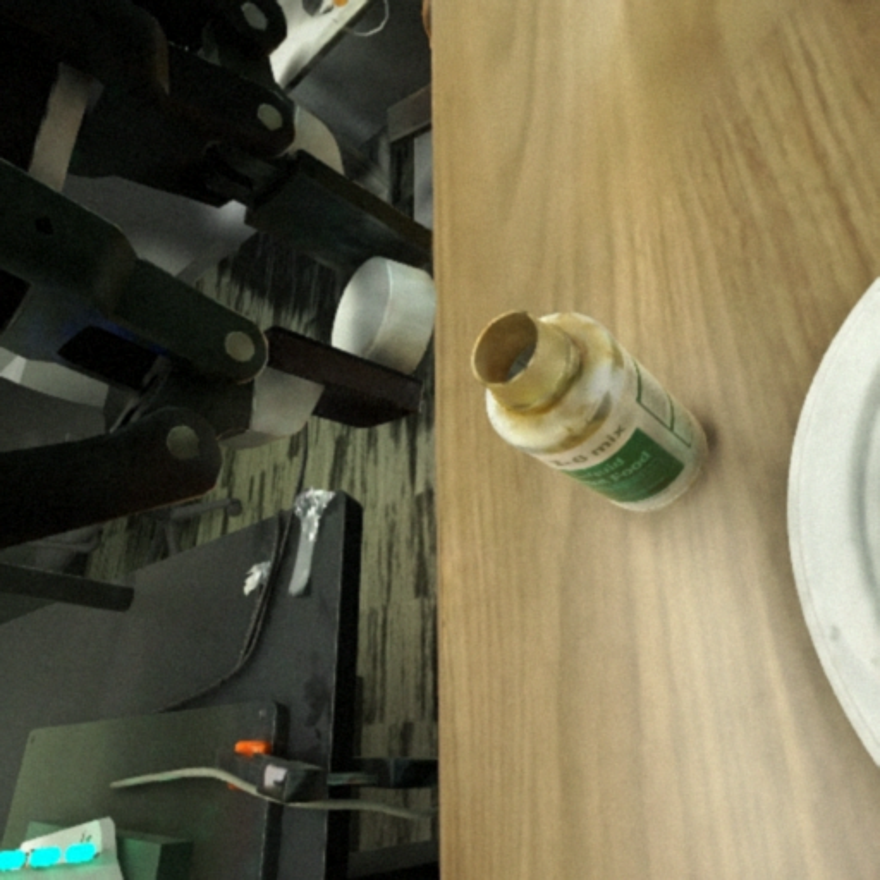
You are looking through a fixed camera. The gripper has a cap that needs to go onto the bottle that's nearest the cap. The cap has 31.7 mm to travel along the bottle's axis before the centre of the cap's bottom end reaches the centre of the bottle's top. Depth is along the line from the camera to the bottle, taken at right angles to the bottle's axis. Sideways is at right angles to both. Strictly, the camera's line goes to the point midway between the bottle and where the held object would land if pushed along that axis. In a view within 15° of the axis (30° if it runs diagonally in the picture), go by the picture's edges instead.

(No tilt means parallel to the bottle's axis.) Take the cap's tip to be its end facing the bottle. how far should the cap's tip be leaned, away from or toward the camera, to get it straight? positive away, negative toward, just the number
+9°
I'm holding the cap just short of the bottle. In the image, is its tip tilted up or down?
Up
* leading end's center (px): (403, 330)
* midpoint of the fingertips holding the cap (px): (403, 335)
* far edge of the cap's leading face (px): (383, 312)
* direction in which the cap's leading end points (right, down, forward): [0.82, 0.21, 0.53]
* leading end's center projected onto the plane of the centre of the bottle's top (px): (486, 384)
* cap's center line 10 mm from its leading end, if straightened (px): (371, 309)
